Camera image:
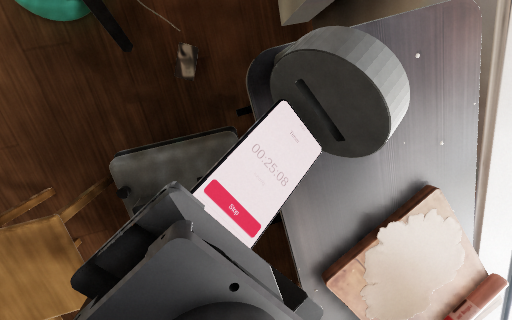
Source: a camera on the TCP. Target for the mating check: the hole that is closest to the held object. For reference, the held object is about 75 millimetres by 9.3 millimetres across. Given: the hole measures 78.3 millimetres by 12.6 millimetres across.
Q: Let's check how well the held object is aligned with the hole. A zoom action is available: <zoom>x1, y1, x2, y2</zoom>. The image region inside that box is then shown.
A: <zoom>160, 0, 410, 250</zoom>
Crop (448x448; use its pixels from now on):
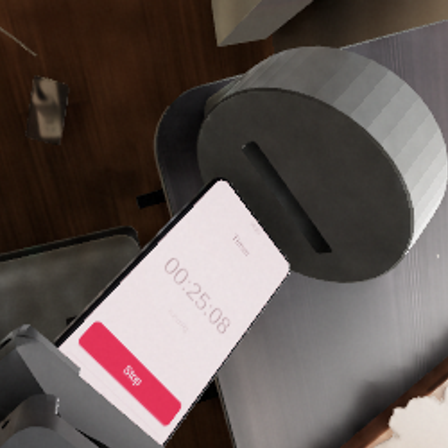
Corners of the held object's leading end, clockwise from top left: [217, 180], [227, 175], [292, 262], [281, 264]
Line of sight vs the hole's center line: 53°
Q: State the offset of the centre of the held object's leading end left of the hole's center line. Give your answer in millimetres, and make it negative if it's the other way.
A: 6.0
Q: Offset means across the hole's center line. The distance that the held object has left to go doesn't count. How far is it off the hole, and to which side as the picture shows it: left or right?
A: 6.0 mm to the left
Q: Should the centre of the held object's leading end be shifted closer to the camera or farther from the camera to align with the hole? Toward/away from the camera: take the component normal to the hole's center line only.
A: Closer
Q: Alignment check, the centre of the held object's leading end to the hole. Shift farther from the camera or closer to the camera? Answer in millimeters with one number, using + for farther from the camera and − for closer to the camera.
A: -21.0
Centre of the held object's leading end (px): [255, 222]
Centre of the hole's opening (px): [288, 201]
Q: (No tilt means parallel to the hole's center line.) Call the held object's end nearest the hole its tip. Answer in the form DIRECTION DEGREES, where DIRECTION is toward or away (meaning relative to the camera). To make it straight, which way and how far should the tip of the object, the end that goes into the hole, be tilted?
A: toward 5
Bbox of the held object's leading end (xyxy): [217, 175, 292, 264]
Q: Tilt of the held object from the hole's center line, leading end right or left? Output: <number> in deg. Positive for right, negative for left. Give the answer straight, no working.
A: -1
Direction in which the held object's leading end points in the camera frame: [0.61, -0.69, 0.38]
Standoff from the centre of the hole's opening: 10.2 mm
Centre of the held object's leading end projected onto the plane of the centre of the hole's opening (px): [265, 211]
